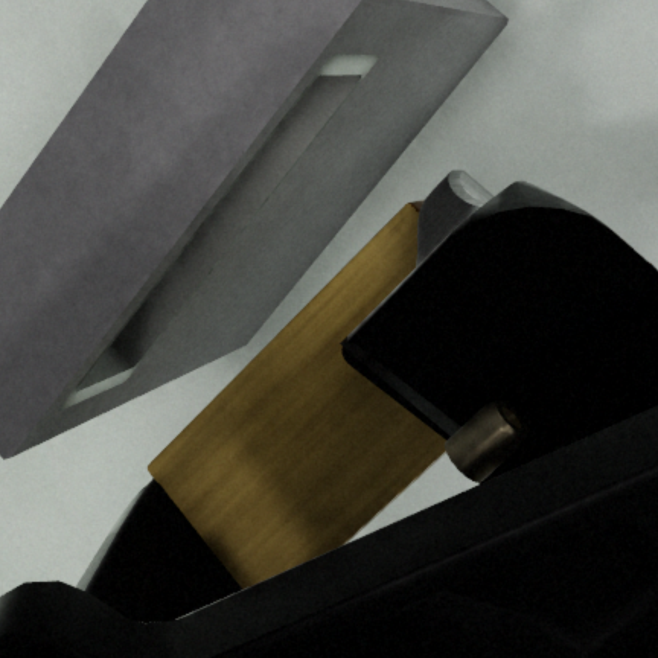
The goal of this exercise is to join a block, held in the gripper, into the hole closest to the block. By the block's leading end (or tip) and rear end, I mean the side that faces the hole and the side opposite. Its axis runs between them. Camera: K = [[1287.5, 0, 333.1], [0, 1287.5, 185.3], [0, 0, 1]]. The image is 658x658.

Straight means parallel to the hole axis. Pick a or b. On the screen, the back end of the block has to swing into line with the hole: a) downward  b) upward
b
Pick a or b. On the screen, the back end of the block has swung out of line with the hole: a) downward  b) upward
a
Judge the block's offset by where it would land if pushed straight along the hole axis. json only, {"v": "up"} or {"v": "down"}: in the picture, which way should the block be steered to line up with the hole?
{"v": "up"}
